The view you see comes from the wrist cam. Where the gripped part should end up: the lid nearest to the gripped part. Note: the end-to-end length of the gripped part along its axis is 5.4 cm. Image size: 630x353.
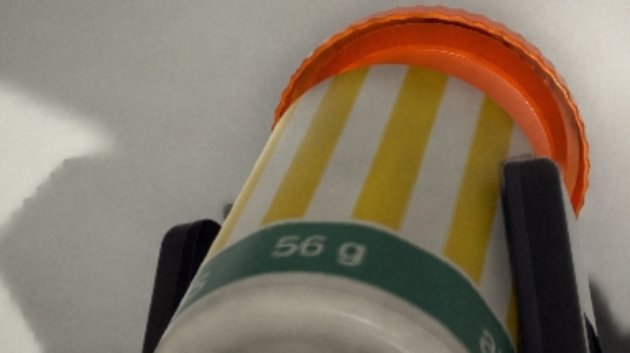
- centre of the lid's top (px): (424, 170)
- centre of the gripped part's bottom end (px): (399, 201)
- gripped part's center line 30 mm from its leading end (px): (362, 313)
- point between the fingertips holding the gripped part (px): (372, 208)
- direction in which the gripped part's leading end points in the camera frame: [0.18, -0.30, 0.94]
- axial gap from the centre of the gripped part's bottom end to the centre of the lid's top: 2 mm
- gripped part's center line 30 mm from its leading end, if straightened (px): (368, 318)
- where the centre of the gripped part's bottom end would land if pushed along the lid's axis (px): (401, 193)
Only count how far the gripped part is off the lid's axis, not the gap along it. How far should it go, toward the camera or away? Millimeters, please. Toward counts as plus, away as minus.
+5 mm
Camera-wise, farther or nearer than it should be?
Farther
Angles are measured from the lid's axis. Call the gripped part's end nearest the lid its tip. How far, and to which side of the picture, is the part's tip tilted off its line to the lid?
2° to the right
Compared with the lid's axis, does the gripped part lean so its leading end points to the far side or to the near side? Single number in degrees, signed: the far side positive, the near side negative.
+1
